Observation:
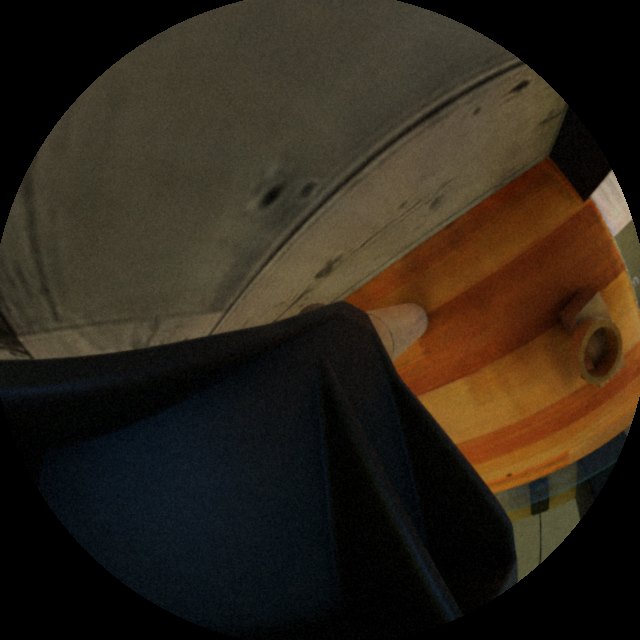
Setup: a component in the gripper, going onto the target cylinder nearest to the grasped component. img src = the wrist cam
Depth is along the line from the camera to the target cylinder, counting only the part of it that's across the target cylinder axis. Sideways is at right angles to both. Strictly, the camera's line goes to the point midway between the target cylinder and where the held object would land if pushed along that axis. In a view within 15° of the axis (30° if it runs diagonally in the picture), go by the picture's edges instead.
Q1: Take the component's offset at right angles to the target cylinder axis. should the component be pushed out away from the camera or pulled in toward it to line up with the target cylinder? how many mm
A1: pushed out away from the camera, 3.1 mm
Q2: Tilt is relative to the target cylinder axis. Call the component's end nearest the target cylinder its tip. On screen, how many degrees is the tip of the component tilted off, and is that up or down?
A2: 17°, down
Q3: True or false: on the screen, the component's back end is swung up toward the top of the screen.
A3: True
